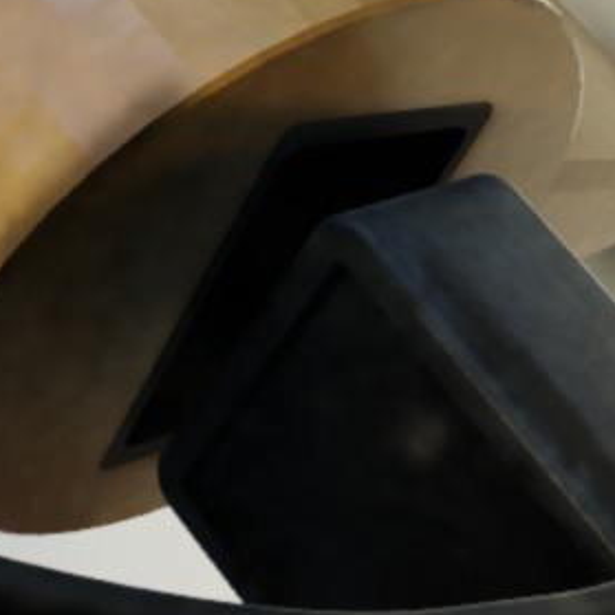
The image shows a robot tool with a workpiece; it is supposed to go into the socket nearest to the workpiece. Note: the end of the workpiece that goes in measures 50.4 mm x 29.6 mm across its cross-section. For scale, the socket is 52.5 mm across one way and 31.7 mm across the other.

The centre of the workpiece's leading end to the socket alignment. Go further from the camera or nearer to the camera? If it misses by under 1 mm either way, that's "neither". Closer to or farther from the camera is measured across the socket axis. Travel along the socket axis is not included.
Further
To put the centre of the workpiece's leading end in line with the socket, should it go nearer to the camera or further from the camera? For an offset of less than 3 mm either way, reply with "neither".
Further
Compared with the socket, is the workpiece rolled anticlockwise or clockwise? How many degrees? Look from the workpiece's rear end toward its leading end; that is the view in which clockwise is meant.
0°
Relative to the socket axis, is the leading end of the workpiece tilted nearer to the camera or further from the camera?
Nearer
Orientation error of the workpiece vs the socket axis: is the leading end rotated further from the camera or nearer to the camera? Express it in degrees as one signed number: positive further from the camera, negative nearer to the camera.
-5
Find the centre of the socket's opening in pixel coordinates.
(295, 288)
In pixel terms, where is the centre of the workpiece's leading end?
(314, 313)
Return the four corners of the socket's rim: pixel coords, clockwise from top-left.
(286, 149), (473, 124), (302, 391), (120, 449)
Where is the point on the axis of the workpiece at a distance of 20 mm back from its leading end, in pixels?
(419, 440)
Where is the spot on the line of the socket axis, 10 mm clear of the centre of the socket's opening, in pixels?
(341, 345)
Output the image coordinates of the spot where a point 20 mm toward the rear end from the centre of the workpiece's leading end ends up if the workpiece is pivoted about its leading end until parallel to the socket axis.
(415, 438)
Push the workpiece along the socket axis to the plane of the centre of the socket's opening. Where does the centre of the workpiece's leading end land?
(276, 266)
